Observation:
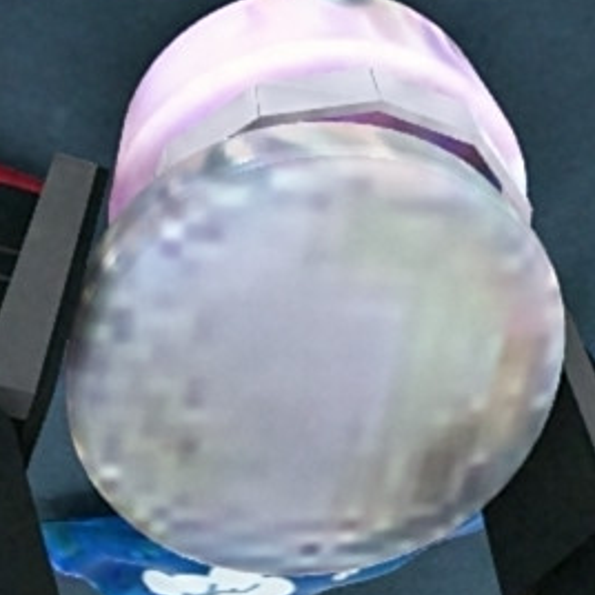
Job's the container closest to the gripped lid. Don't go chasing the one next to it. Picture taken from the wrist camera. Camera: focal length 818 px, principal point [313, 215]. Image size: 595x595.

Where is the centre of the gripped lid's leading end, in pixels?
[313, 346]
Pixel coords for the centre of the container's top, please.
[336, 276]
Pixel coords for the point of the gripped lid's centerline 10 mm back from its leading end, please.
[326, 393]
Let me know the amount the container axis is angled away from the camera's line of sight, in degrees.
43.3
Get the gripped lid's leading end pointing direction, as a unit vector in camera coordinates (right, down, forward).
[-0.15, -0.40, 0.90]
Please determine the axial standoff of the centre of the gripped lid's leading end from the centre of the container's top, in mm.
9
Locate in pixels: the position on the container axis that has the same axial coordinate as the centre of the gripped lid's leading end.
[346, 327]
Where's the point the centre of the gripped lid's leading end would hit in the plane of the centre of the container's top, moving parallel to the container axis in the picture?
[305, 295]
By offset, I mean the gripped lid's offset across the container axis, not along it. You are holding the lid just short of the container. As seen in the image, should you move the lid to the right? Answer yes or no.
Yes
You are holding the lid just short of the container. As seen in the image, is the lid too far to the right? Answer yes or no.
No
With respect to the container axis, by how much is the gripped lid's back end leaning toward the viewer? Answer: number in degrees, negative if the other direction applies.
13.7
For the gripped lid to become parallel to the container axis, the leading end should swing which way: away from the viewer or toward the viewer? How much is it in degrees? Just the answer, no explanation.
13.7 degrees toward
